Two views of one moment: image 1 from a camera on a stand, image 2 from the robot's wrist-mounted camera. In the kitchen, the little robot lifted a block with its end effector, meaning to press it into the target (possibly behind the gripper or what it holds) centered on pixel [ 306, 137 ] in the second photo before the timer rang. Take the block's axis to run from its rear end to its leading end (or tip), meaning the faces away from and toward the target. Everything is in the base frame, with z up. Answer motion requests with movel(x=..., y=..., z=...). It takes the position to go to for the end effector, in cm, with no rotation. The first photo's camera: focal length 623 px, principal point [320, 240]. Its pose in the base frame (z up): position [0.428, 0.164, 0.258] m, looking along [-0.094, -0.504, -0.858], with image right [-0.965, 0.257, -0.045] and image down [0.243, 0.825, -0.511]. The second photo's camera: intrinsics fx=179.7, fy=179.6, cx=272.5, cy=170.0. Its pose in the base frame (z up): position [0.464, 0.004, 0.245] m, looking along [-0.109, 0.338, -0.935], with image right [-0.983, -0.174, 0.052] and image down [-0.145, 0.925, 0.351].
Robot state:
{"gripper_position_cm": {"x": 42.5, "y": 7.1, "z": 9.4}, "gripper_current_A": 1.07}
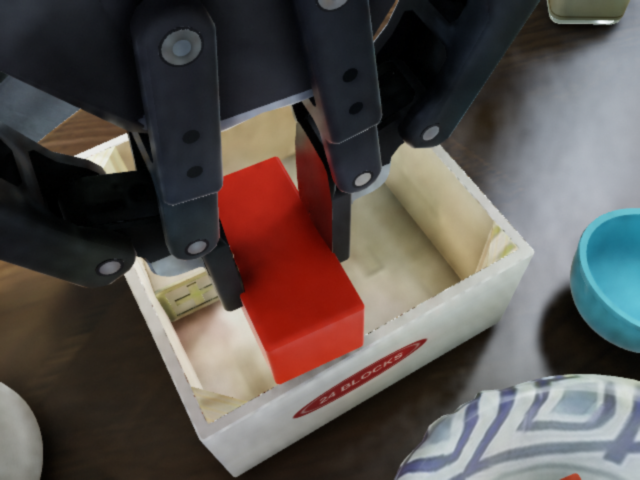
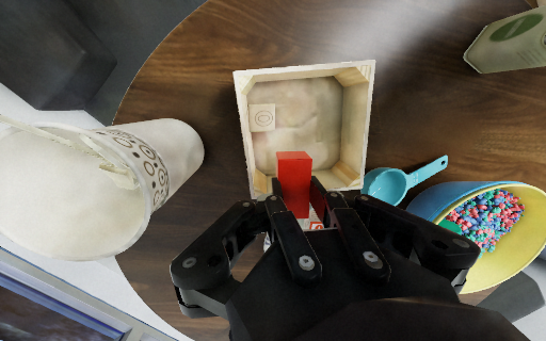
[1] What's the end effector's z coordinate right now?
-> 9.4

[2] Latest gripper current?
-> 1.07 A

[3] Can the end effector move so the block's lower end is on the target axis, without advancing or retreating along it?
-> movel(x=41.5, y=2.8, z=9.4)

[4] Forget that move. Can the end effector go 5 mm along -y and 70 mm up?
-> movel(x=42.5, y=6.6, z=16.4)
